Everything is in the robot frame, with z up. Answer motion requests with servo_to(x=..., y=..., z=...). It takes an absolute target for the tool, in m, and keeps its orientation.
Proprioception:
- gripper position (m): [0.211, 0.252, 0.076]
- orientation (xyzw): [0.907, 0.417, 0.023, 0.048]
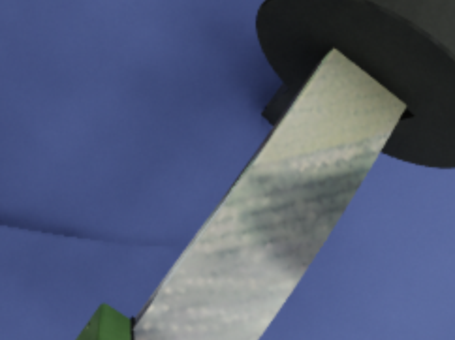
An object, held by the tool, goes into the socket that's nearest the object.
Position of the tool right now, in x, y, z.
[0.211, 0.252, 0.076]

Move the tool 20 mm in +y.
servo_to(x=0.211, y=0.272, z=0.076)
